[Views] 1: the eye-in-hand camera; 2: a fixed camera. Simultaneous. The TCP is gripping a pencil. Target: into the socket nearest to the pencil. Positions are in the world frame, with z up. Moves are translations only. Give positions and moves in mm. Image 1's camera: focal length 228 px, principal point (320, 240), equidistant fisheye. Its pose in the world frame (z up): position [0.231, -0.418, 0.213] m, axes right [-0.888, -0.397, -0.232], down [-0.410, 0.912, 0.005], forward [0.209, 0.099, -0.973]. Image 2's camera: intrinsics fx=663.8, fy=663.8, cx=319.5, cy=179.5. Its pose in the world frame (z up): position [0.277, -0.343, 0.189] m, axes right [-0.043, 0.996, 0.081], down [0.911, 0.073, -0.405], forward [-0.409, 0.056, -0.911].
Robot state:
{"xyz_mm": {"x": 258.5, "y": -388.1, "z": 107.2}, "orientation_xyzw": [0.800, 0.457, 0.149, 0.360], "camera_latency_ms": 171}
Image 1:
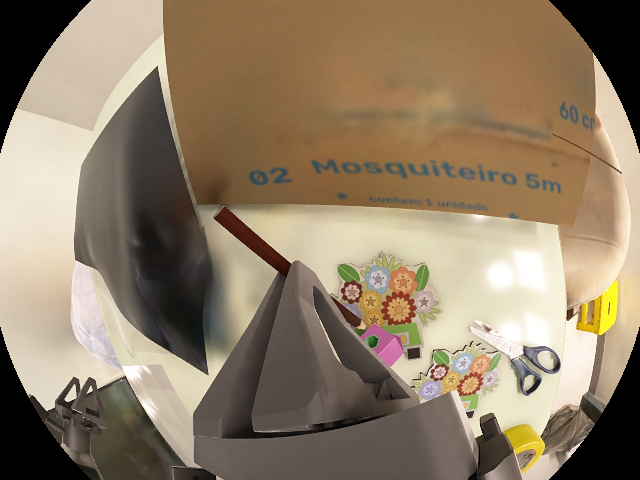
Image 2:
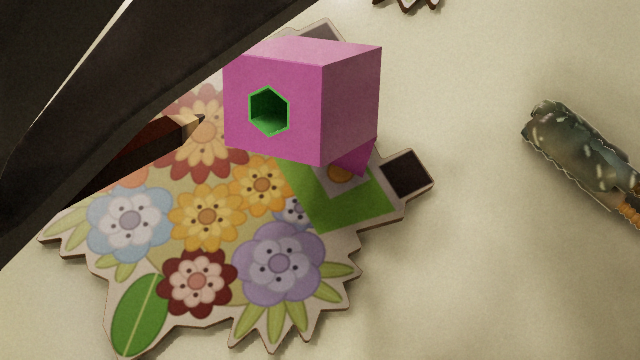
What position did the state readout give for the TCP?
{"x": 258.5, "y": -388.1, "z": 107.2}
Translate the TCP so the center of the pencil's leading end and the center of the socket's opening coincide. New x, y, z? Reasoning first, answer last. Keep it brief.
Now at {"x": 258.5, "y": -388.1, "z": 107.2}
Move by {"x": -9.9, "y": 13.1, "z": -13.4}
x: 258.5 - 9.9 = 248.6
y: -388.1 + 13.1 = -375.0
z: 107.2 - 13.4 = 93.8
Final answer: {"x": 248.6, "y": -375.0, "z": 93.8}
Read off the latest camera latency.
171 ms
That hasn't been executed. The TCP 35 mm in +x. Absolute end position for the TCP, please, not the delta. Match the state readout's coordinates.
{"x": 293.5, "y": -388.1, "z": 107.2}
